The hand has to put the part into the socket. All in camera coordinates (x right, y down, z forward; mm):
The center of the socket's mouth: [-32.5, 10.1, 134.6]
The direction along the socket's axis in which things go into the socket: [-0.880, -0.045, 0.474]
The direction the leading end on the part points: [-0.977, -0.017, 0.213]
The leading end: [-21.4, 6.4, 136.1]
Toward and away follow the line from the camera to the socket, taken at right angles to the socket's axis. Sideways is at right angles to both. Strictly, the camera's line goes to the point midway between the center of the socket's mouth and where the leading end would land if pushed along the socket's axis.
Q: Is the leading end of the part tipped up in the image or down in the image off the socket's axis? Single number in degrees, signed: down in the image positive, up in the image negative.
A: 3
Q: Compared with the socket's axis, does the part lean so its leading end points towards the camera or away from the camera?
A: towards
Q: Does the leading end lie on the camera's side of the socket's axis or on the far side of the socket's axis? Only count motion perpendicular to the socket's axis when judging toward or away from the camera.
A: far side
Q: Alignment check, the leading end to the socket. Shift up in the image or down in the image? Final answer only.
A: down
